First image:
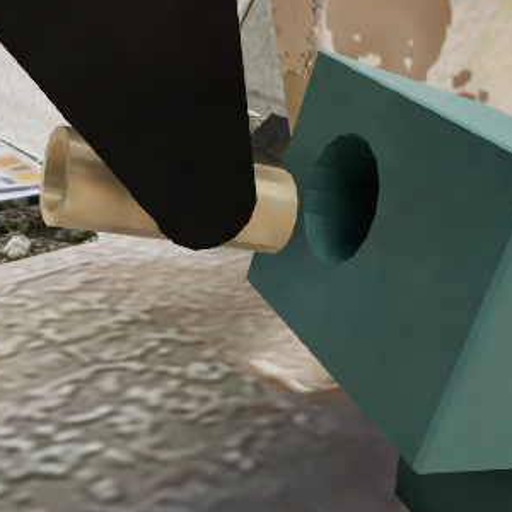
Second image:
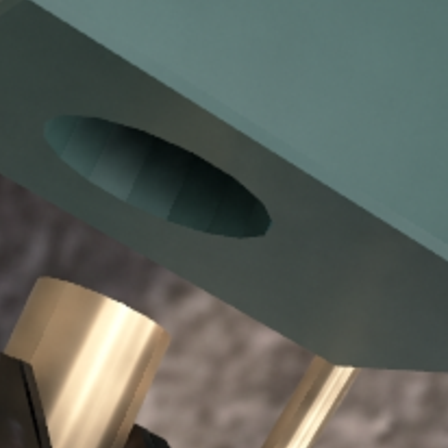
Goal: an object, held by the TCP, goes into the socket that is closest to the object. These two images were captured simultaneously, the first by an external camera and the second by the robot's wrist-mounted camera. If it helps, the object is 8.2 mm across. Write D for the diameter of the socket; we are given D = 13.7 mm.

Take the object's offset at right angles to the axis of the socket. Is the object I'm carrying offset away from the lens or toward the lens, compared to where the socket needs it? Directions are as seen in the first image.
It's offset toward the lens.

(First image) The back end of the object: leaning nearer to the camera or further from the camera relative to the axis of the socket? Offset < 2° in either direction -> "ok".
ok

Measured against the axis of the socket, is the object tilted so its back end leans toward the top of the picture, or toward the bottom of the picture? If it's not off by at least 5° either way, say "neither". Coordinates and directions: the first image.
neither
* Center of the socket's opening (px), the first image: (339, 199)
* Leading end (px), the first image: (275, 211)
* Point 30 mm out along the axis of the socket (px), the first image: (33, 136)
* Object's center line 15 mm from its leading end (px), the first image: (123, 186)
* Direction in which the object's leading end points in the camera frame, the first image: [0.77, 0.06, 0.64]
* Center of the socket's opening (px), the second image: (155, 179)
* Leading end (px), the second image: (103, 309)
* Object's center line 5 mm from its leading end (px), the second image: (67, 389)
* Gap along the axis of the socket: 8 mm
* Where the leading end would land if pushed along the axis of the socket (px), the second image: (157, 194)
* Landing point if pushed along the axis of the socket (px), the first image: (338, 222)
